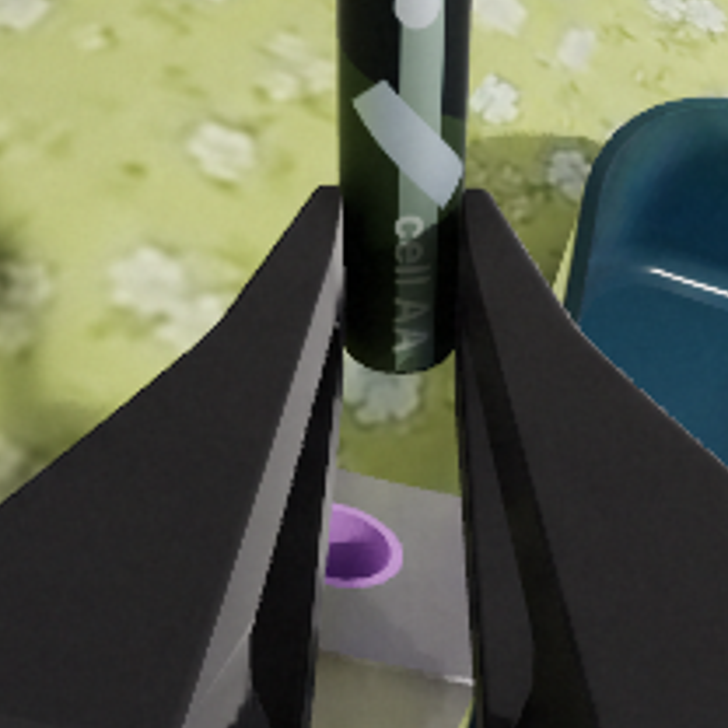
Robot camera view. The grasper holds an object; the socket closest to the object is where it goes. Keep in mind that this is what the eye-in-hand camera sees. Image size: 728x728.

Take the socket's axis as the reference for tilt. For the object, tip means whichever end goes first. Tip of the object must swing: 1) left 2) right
1
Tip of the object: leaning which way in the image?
Right
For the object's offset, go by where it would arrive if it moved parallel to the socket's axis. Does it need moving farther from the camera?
Yes.
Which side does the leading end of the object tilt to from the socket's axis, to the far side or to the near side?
far side
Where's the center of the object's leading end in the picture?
(399, 349)
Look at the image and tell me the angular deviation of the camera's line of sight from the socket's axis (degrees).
52
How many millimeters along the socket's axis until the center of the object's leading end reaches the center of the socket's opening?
36.1 mm
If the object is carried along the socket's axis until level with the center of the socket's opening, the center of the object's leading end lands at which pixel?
(333, 566)
